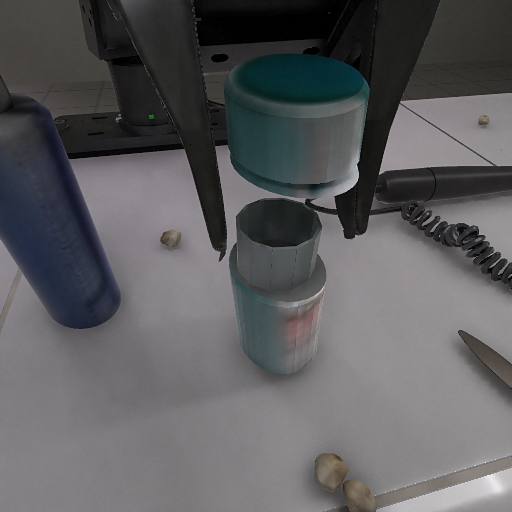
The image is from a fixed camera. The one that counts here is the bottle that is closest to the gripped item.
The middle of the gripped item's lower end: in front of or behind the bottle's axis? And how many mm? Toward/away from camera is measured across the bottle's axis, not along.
1.2 mm in front
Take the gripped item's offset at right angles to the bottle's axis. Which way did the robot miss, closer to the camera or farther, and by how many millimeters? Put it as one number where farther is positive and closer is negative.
-1.2 mm
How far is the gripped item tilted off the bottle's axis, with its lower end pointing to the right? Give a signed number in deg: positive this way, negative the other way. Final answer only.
0.0
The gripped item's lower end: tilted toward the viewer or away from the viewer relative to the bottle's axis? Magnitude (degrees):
0.6° away
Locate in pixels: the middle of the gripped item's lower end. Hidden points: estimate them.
(292, 160)
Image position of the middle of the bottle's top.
(278, 221)
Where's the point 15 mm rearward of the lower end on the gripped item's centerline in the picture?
(297, 109)
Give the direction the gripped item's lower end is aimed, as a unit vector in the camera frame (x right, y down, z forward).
[-0.01, 0.73, 0.69]
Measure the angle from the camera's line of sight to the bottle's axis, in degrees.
53.1
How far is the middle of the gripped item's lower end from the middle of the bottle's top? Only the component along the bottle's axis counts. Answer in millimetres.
24.6 mm
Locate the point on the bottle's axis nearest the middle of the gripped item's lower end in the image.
(282, 157)
